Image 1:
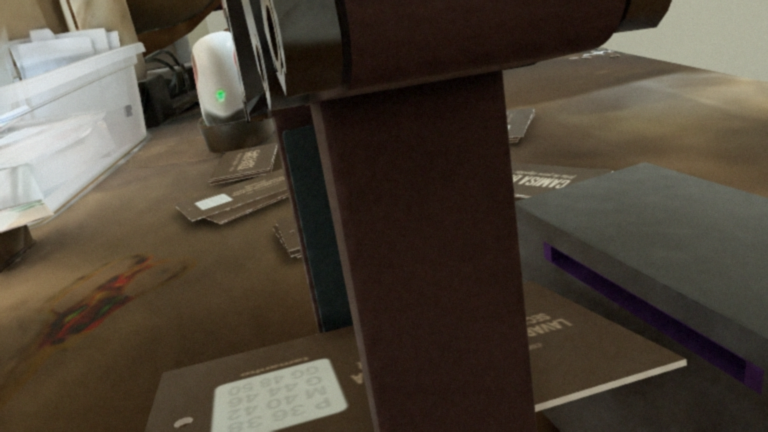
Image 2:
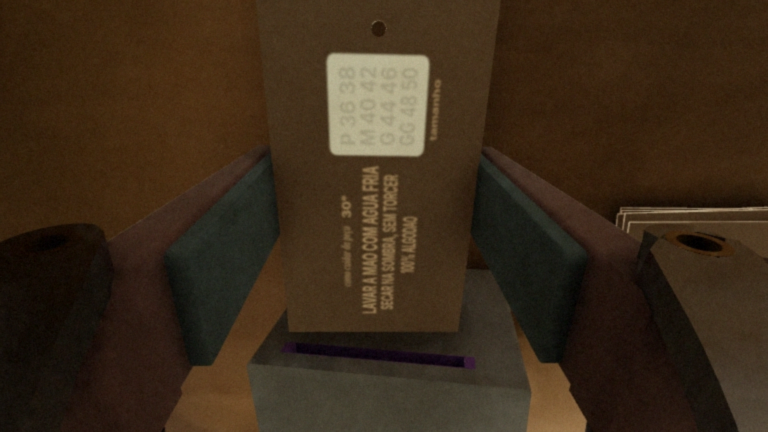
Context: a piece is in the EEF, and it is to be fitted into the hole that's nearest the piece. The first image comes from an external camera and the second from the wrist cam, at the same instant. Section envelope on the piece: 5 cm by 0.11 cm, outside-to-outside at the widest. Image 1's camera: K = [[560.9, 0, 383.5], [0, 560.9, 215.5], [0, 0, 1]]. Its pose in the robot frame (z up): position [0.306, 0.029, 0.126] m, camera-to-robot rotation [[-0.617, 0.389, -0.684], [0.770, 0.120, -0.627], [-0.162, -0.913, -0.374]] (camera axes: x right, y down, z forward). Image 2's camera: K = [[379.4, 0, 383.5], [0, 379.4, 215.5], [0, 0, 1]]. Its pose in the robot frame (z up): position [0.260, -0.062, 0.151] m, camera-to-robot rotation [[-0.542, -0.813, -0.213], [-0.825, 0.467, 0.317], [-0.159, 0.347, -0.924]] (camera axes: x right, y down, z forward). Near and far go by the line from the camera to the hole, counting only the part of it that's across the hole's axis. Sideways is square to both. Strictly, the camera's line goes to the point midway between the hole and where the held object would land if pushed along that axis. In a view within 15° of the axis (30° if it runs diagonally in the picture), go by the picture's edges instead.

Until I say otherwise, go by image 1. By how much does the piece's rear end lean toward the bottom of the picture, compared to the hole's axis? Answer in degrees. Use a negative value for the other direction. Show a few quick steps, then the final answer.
Leading end at (592, 314)
50 mm back along its center line: (355, 378)
If it were straight, that would be at (362, 400)
The difference has a component of 23.5 px toward the top of the picture
At about 5.68 px/mm, that's 23.5 / 5.68 = 4.1 mm
Its rear end leans asin(4.1 / 50) = 5° that way, so its leading end points toward the bottom of the picture
=> -5
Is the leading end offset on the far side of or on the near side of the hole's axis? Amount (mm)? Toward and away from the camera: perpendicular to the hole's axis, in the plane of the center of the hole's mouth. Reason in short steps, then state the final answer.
Image 1: leading end at (592, 314), hole at (628, 301)
Image 2: leading end at (374, 330), hole at (375, 354)
Let g be the gap along the axis, d the offset away from image 1's camera, and s the offset downward in image 1
s ≈ -0.1 mm
In image 1 it looks 7.4 mm out along the axis: 0.83 g + 0.56 d = 7.4
In image 2 it looks 0.0 mm across the axis (right is positive): 0.89 d - 0.46 s = 0.0
Solving: g = 9.0 mm, d = -0.1 mm
=> 0.1 mm to the near side
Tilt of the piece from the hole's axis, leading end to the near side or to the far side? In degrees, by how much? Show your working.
If it were straight, the piece would be seen about 59° from end-on
It's seen about 60° from end-on
Its rear end leans 60 - 59 = 1° to the far side, so its leading end points to the near side
=> 1° to the near side
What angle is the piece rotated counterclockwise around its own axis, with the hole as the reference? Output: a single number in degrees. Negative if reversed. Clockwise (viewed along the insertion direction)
11
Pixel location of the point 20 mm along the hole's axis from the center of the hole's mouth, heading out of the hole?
(546, 332)
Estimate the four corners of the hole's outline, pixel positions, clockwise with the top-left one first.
(550, 246), (746, 361), (744, 383), (551, 262)
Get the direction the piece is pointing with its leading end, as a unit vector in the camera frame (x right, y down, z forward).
[0.96, -0.20, 0.22]
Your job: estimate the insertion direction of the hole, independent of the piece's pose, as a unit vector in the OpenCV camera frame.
[0.93, -0.27, 0.26]
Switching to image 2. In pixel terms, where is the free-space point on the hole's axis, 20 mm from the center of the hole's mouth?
(372, 298)
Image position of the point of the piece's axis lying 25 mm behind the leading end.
(375, 257)
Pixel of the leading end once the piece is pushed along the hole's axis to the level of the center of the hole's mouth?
(375, 354)
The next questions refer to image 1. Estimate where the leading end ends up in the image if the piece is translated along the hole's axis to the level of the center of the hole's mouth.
(628, 300)
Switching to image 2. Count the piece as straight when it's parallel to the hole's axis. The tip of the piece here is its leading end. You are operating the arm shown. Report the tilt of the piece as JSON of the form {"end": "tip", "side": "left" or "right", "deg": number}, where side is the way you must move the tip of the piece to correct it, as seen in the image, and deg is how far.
{"end": "tip", "side": "right", "deg": 3}
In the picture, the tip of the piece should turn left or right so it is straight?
right
